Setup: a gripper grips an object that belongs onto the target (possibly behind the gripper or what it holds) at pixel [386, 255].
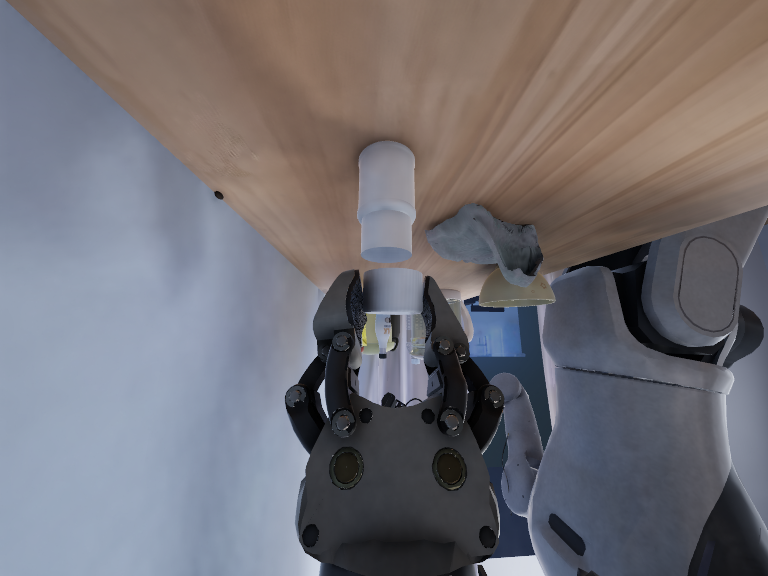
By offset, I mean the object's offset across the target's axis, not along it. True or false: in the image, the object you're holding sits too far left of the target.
False

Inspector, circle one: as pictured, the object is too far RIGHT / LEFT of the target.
Right
